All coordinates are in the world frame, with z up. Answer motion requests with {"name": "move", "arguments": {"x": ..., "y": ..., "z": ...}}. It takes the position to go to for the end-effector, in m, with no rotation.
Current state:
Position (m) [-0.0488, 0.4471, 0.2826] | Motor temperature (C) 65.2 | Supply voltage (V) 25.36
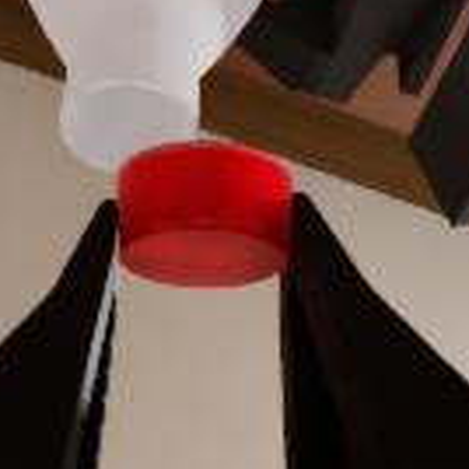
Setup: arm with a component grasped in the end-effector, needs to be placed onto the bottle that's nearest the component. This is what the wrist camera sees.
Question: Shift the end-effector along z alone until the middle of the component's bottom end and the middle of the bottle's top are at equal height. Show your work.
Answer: Now at [-0.0488, 0.4471, 0.2826]
Move by [0.0000, 0.0000, -0.0071]
x: -0.0488 + 0.0000 = -0.0488
y: 0.4471 + 0.0000 = 0.4471
z: 0.2826 - 0.0071 = 0.2755
Answer: {"name": "move", "arguments": {"x": -0.0488, "y": 0.4471, "z": 0.2755}}
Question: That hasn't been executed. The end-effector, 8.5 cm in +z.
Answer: {"name": "move", "arguments": {"x": -0.0488, "y": 0.4471, "z": 0.3676}}
